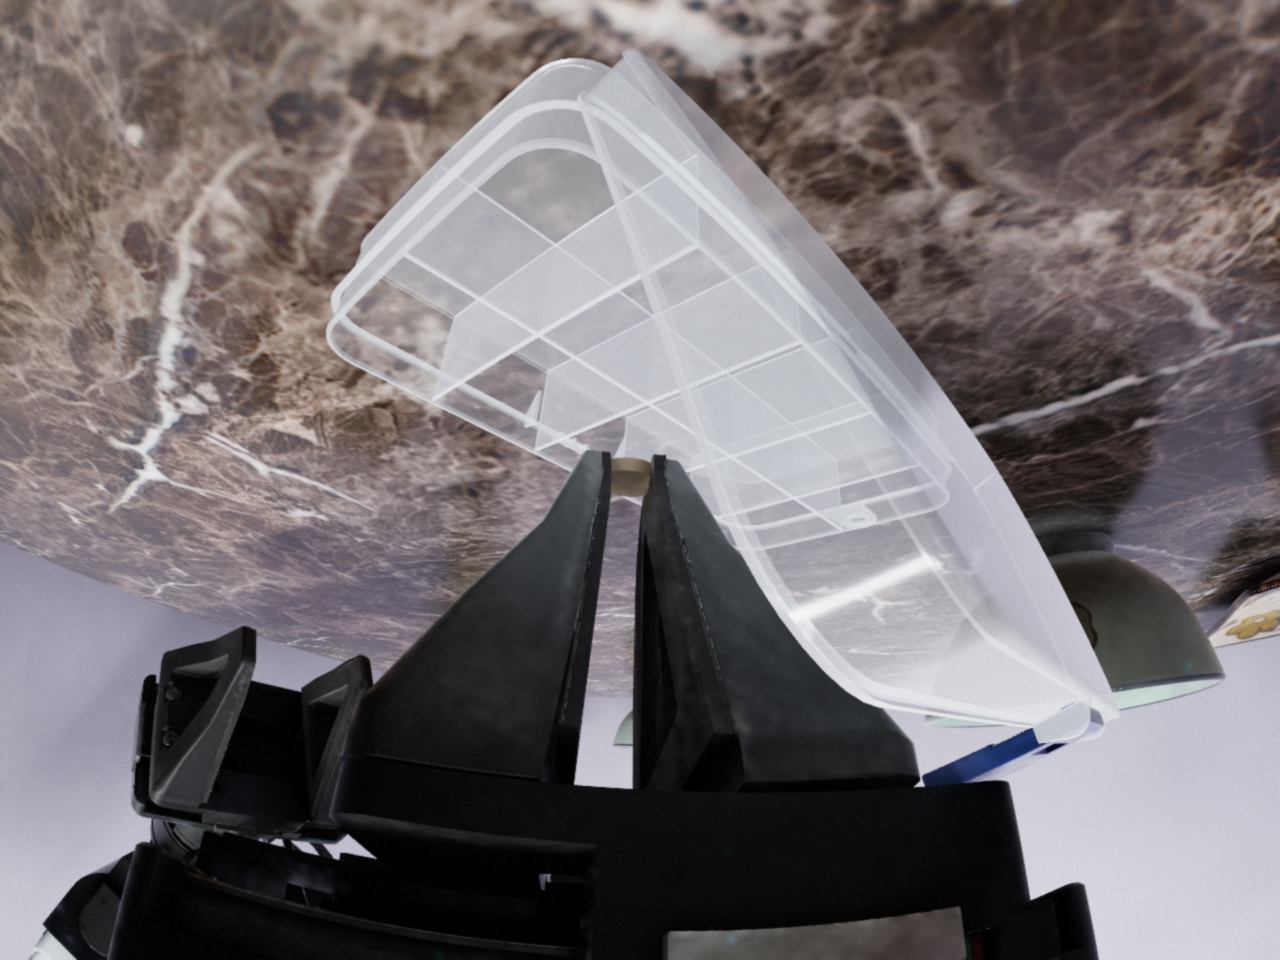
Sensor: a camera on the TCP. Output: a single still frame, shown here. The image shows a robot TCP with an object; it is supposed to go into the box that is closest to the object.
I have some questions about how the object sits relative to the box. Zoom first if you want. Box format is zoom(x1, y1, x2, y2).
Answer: zoom(480, 290, 820, 630)
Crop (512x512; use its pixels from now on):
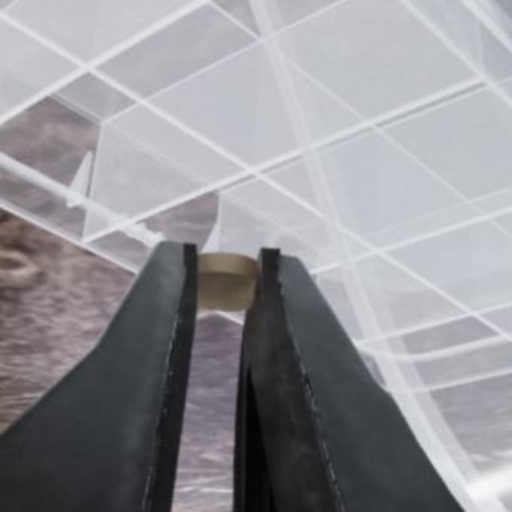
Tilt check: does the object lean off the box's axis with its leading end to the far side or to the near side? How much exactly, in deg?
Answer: 1 degree to the far side
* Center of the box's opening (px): (228, 247)
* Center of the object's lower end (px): (224, 263)
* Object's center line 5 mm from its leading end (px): (222, 297)
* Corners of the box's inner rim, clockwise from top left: (86, 243), (252, 173), (374, 251), (209, 303)
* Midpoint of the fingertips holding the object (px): (222, 289)
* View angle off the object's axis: 63 degrees
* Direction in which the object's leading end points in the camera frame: [0.06, -0.90, 0.43]
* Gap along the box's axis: 2.3 mm
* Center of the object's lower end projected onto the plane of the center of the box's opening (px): (226, 247)
